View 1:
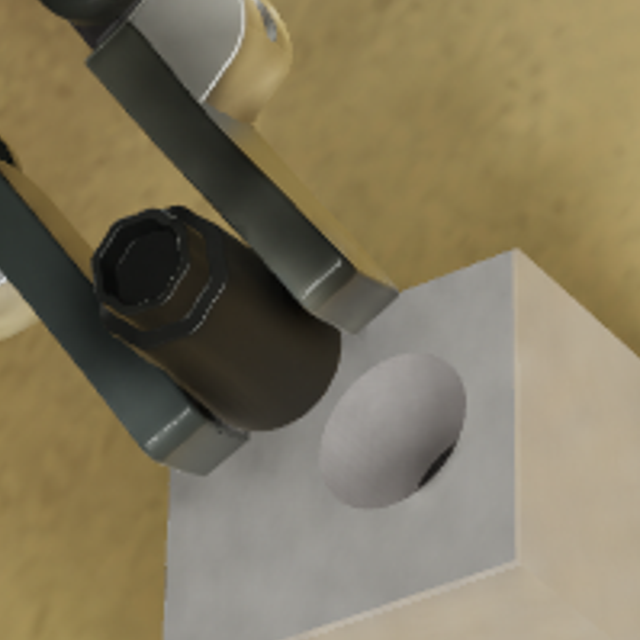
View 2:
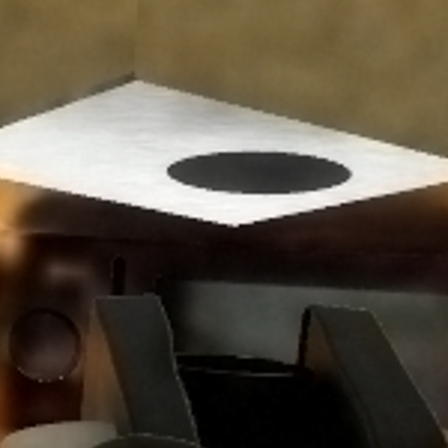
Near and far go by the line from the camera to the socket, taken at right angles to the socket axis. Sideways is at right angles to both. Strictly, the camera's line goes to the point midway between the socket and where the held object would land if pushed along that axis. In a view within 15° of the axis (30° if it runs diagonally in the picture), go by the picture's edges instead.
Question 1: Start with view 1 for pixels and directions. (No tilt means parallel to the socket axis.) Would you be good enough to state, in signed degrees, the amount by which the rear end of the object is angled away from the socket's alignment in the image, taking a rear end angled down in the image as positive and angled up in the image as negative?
+2°

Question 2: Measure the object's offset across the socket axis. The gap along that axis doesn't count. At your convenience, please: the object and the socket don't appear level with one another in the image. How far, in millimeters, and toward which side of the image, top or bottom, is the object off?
Toward the bottom, 2.2 mm

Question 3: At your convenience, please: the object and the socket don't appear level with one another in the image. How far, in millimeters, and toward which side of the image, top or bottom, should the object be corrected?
Toward the top, 2.2 mm

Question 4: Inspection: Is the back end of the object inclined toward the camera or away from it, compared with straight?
The back end is inclined 14° toward the camera.
